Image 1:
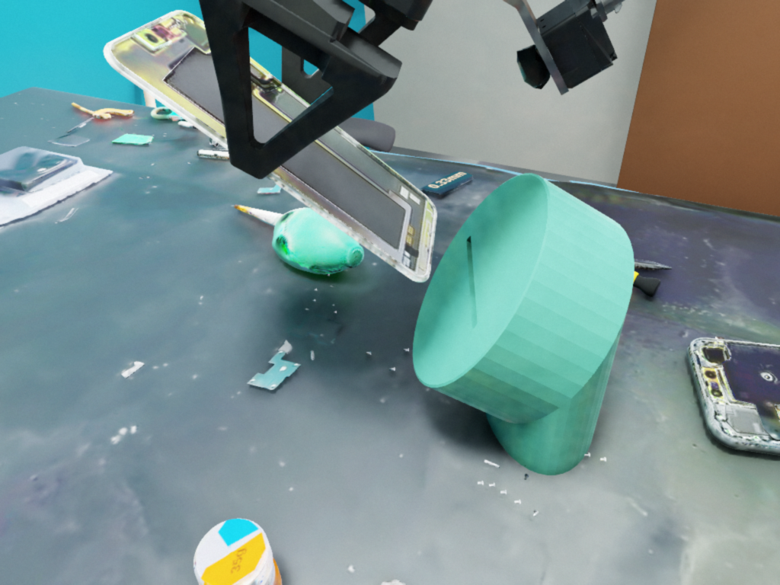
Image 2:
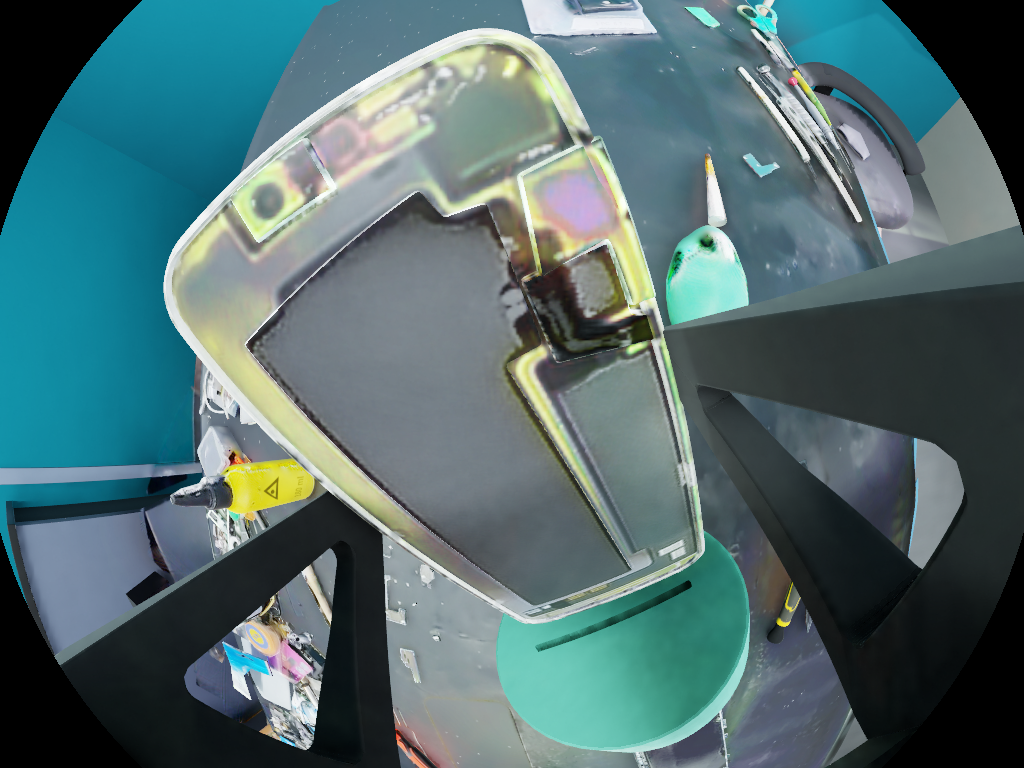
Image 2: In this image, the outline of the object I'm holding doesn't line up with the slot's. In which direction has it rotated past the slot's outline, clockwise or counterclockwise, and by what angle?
Clockwise, 2°.

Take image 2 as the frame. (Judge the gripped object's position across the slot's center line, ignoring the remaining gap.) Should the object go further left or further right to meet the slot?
left

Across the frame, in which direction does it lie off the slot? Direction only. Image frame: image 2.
right

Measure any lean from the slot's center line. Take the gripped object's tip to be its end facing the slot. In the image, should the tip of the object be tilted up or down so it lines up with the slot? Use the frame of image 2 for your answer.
down

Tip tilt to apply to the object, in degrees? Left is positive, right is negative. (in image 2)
-3°

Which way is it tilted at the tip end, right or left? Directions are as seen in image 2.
left
